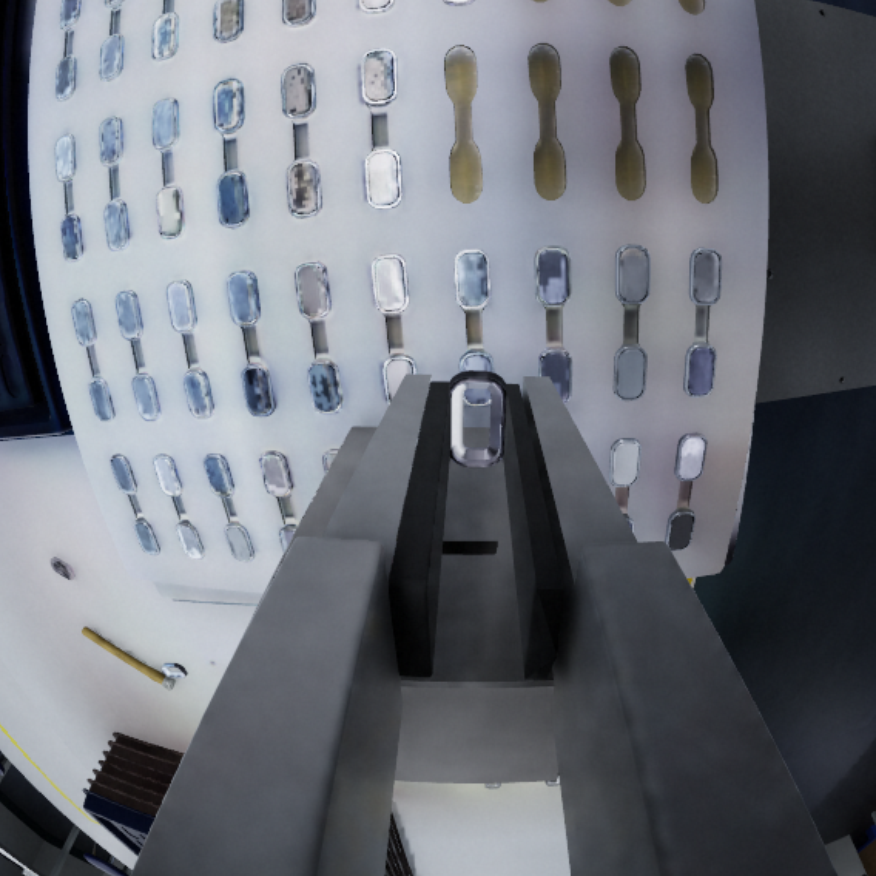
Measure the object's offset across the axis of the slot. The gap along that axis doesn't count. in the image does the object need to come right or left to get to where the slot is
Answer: left

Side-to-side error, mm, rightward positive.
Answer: 1.6 mm

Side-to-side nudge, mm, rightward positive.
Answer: -1.6 mm
